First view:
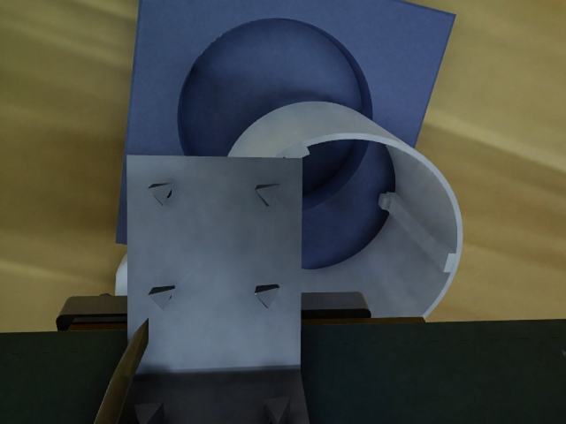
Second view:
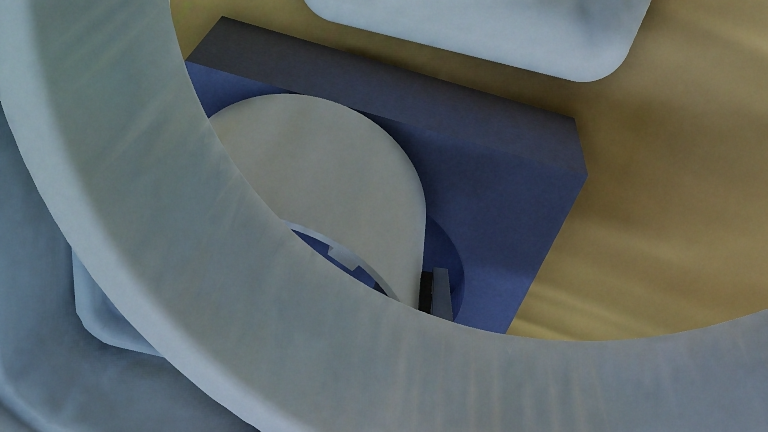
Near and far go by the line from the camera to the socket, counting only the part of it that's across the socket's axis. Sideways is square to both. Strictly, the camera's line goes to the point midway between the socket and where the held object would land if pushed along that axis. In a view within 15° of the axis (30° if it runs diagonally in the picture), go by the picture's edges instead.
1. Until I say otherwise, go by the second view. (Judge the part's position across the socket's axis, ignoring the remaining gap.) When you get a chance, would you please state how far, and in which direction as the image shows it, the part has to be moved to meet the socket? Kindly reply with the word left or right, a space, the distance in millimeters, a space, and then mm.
right 22 mm

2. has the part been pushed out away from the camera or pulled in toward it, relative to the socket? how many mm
pulled in toward the camera, 27 mm
